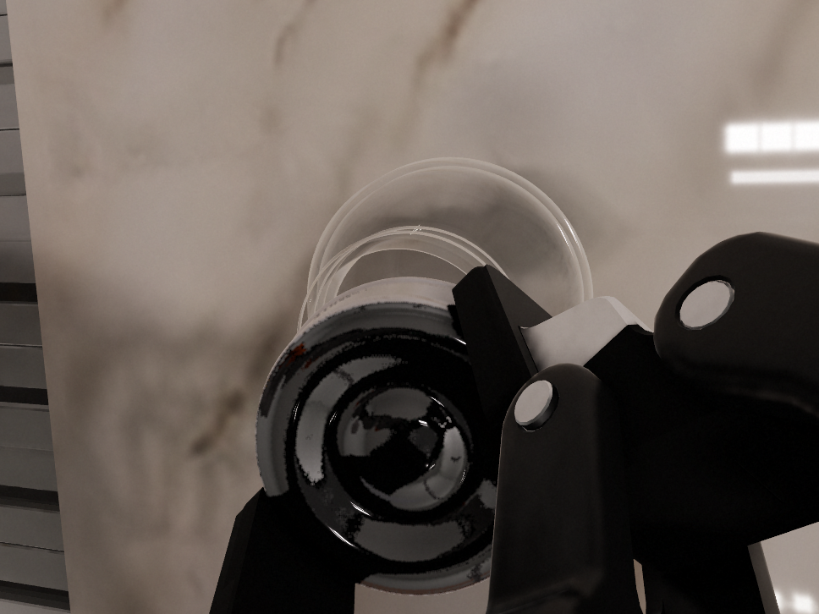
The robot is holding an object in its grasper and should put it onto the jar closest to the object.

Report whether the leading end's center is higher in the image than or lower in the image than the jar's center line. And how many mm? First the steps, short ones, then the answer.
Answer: Leading end at (413, 417), jar at (401, 352)
Gap along the axis ≈ 13.9 mm
Pushed straight on, it lands at (431, 389)
Its miss has a component of 33.9 px toward the bottom of the picture
Scale that way ≈ 4.74 px/mm
Offset = 33.9 / 4.74 = 7.2 mm
Answer: lower, 7.2 mm
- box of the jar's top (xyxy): [294, 237, 517, 464]
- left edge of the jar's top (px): (293, 343)
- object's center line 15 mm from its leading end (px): (400, 457)
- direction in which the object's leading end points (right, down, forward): [0.14, -0.11, 0.98]
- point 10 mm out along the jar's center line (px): (387, 369)
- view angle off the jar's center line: 24 degrees
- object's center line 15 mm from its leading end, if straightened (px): (390, 455)
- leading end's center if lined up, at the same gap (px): (381, 376)
